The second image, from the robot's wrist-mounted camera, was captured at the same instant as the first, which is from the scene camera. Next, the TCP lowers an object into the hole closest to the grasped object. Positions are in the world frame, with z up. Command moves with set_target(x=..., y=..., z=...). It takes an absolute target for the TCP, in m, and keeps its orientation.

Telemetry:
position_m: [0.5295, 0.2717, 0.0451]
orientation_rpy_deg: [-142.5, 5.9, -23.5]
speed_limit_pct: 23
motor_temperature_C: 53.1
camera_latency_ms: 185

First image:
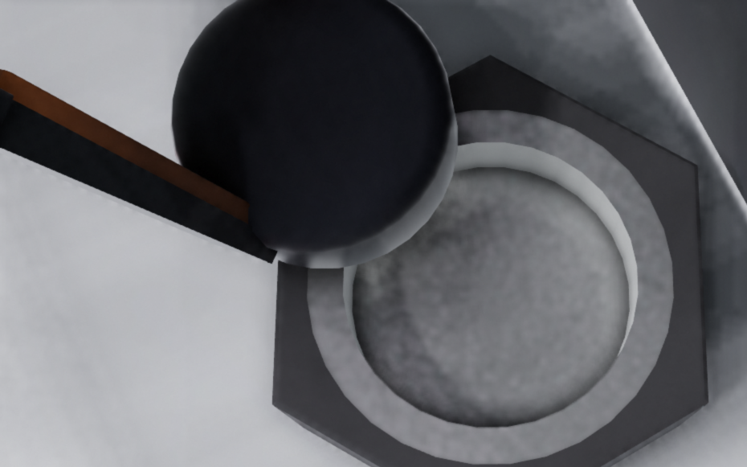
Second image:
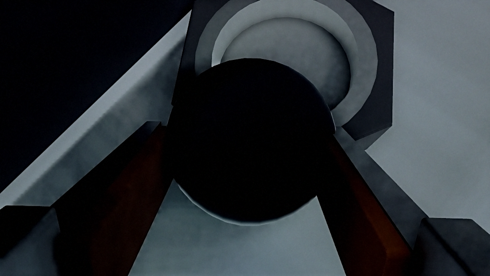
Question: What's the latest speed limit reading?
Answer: 23%
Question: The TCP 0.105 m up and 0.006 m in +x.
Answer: set_target(x=0.5355, y=0.2717, z=0.1501)
